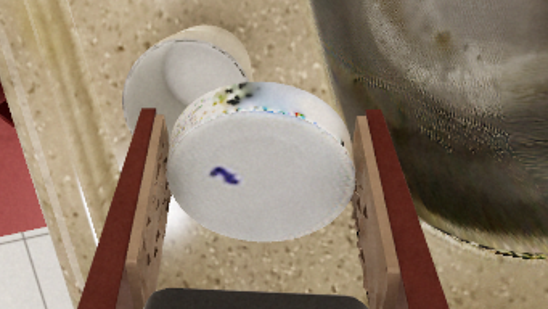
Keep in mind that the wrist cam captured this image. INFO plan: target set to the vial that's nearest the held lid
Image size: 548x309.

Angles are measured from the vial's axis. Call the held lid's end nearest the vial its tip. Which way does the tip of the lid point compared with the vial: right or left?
Left

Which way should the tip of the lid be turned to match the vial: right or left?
Right

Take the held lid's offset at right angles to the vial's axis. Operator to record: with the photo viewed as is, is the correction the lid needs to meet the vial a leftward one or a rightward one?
Leftward

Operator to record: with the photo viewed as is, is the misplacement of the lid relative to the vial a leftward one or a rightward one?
Rightward

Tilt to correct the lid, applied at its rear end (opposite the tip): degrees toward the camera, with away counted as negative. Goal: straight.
24.4°
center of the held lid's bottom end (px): (259, 151)
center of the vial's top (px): (187, 104)
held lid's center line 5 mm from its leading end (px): (259, 166)
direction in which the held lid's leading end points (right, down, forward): [0.09, -0.54, 0.84]
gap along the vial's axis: 28.8 mm
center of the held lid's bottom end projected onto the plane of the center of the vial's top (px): (261, 117)
